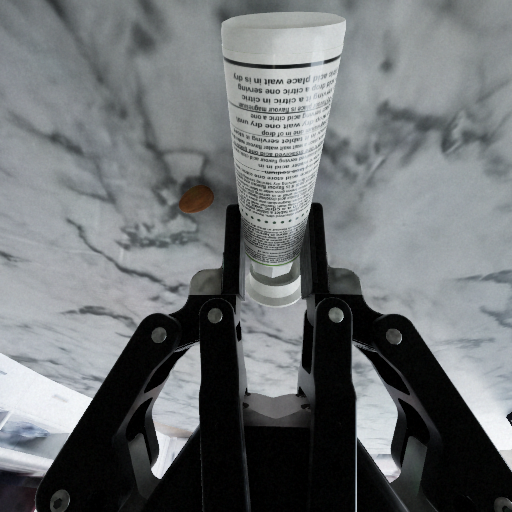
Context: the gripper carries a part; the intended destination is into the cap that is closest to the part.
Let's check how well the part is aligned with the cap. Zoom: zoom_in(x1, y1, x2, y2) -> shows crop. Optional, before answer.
zoom_in(130, 30, 420, 320)
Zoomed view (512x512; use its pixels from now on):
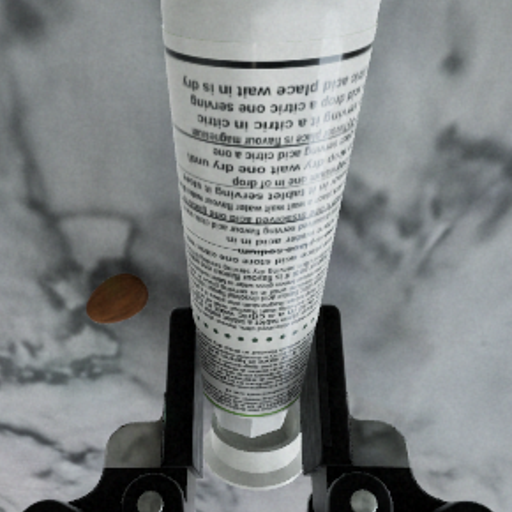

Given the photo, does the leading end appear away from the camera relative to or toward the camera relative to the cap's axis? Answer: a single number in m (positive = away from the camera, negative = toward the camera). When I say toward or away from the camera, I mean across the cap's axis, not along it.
-0.0020

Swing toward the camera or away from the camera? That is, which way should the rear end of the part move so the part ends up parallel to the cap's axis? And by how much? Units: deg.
12.9° away

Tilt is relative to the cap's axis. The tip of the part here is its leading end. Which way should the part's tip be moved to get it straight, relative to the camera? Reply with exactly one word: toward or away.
toward

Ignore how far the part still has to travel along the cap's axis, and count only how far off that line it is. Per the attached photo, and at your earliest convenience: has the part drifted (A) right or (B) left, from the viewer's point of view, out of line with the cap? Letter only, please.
B

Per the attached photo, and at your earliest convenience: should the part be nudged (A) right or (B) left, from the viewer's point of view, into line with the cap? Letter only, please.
A

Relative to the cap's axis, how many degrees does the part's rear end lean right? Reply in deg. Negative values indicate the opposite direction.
1.0

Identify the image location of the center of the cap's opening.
(256, 420)

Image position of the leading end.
(250, 404)

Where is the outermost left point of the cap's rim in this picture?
(216, 418)

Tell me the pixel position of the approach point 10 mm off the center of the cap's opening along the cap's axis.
(257, 395)

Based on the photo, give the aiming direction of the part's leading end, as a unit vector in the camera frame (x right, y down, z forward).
[0.03, 0.63, 0.78]

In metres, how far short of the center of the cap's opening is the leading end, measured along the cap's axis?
0.0077 m

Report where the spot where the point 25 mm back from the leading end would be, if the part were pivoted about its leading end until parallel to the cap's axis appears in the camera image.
(252, 330)

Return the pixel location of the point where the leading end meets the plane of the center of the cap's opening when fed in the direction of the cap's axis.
(250, 424)
